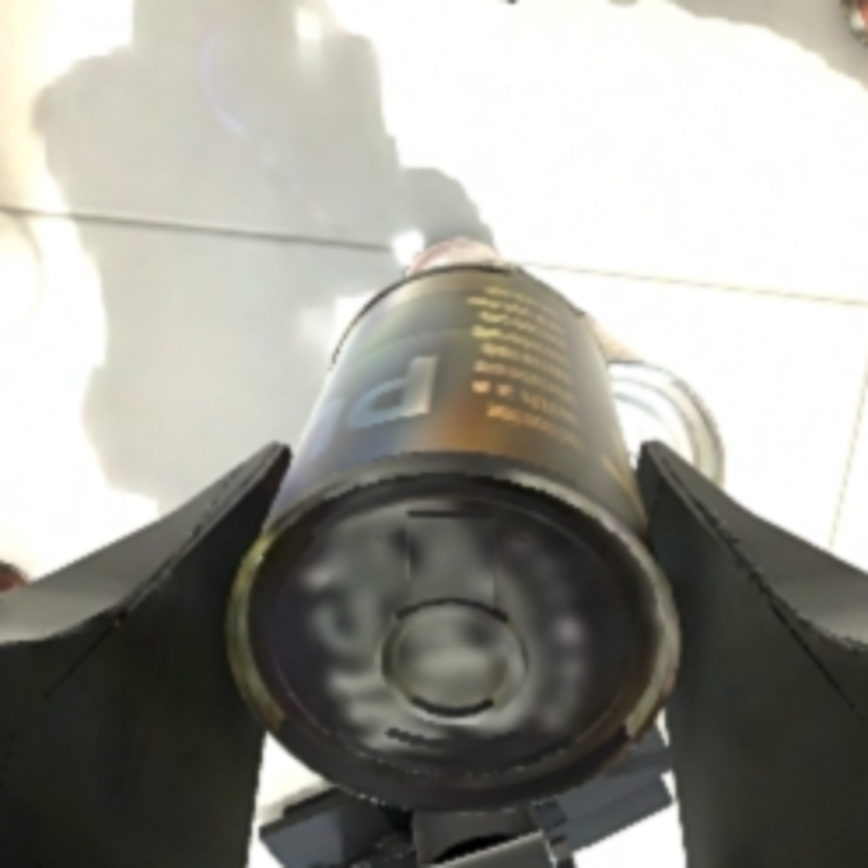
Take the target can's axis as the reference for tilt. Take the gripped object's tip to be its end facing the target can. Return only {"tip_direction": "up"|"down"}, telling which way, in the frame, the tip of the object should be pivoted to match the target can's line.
{"tip_direction": "down"}
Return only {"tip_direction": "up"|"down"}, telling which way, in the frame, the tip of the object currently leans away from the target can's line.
{"tip_direction": "up"}
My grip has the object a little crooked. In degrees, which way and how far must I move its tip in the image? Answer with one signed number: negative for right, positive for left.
9.4°
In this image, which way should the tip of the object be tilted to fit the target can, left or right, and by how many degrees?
Left, 9.4 degrees
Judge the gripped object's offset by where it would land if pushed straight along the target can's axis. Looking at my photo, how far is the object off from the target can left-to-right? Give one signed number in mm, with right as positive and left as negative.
-29.4 mm
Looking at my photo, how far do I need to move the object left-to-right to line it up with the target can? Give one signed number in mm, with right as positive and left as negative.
+29.4 mm
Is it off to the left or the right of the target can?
left
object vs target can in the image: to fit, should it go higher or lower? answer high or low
low
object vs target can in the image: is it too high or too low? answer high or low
high
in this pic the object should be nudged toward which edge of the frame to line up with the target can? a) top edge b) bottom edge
b
